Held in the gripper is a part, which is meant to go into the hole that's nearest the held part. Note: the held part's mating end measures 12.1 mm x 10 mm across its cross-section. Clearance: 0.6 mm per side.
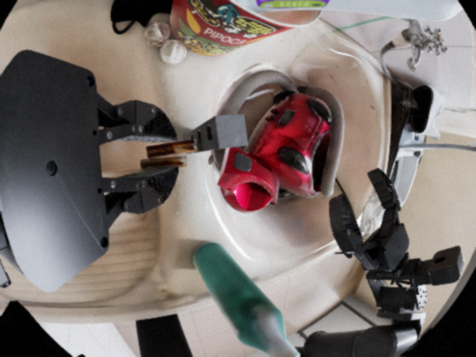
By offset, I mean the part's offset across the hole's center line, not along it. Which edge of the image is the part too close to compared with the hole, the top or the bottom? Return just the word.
bottom
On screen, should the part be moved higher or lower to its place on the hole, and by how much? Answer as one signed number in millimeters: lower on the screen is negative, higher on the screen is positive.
+9 mm
